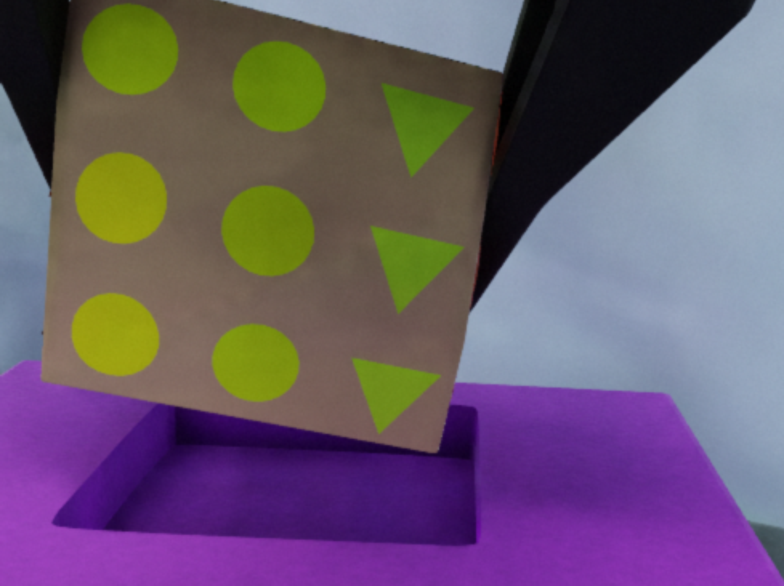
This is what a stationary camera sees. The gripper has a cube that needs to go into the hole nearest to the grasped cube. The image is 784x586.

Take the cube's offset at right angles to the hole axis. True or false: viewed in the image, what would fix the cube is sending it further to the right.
True

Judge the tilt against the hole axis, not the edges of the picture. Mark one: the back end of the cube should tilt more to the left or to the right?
left

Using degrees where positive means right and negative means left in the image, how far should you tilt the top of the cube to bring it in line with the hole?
-9.9°

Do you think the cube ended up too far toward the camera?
No
